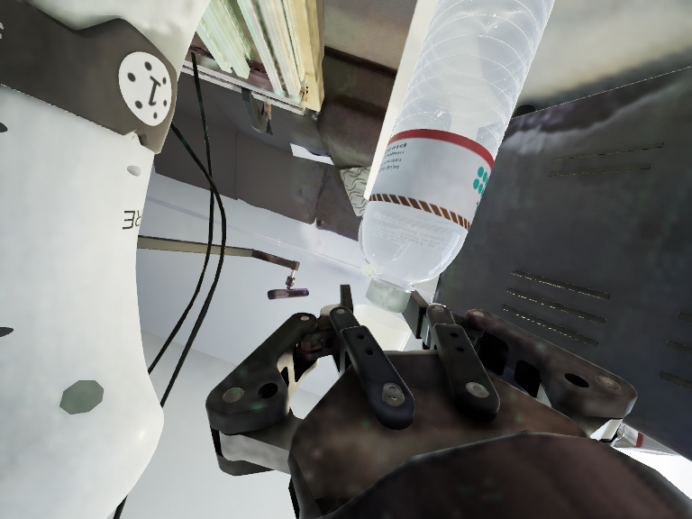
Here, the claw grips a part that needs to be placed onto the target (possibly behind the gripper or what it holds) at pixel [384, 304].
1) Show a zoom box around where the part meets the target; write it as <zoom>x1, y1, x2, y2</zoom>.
<zoom>340, 270, 440, 370</zoom>
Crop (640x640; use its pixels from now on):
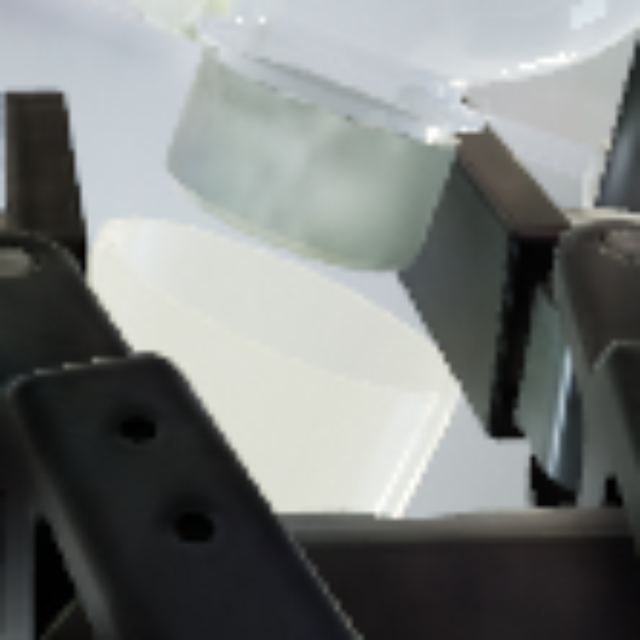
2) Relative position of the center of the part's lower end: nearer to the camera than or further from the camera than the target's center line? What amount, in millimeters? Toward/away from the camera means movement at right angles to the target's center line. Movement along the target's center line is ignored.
Can't tell exactly from this view: somewhere between 4.0 mm nearer and 8.0 mm further. I'd look again from closer, or from another side.
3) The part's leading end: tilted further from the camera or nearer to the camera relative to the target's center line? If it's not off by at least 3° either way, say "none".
none
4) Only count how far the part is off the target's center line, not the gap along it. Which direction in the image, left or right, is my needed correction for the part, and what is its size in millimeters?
Left, 2.0 mm
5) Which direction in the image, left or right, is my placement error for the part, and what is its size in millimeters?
Right, 2.0 mm
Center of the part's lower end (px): (277, 298)
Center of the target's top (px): (284, 221)
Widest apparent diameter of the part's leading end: 395 px
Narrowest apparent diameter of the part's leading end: 91 px
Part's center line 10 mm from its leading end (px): (242, 386)
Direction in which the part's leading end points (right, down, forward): [0.35, -0.93, -0.07]
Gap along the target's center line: 7.7 mm
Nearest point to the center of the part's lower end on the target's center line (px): (259, 290)
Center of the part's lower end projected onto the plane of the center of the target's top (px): (302, 229)
